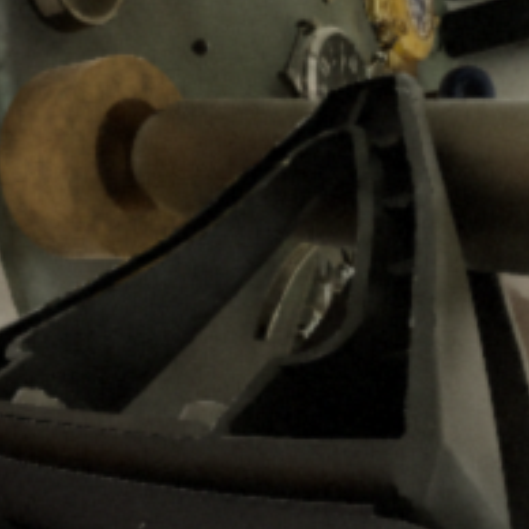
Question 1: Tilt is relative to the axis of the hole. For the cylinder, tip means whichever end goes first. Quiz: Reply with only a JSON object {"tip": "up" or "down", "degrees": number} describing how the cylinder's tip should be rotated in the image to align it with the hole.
{"tip": "down", "degrees": 8}
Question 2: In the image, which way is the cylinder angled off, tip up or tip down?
Tip up
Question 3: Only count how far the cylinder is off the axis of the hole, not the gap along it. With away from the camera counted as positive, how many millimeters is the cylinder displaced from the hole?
2.9 mm
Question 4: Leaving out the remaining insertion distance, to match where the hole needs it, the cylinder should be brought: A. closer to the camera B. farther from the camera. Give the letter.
A
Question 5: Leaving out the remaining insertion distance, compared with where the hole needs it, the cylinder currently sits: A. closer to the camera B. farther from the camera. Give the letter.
B
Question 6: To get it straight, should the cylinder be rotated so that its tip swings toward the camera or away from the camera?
Toward the camera
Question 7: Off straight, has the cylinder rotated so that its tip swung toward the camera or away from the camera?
Away from the camera
